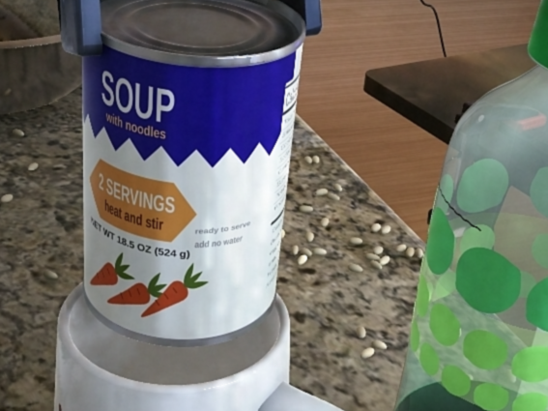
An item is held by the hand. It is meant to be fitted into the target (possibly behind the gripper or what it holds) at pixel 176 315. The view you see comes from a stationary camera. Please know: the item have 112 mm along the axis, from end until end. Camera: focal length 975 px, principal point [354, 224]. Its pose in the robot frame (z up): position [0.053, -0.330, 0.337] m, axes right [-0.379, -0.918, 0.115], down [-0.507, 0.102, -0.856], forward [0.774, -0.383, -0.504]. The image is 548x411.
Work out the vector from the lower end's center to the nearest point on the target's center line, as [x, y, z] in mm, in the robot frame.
[-8.7, 3.9, 0.0]
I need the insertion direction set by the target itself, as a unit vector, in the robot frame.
[0.00, 0.00, -1.00]
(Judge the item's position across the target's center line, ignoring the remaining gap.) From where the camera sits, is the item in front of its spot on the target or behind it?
behind
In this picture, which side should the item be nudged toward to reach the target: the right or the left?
It should be nudged toward the left.
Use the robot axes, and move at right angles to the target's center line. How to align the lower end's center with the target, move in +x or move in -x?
-x
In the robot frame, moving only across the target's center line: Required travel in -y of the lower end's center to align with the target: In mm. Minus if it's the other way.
-3.9
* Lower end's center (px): [181, 288]
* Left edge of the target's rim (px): [66, 313]
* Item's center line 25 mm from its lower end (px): [184, 234]
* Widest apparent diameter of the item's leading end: 193 px
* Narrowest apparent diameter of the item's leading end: 110 px
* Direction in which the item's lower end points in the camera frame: [-0.13, 0.85, 0.51]
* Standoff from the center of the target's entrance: 6.3 mm
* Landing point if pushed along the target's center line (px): [180, 301]
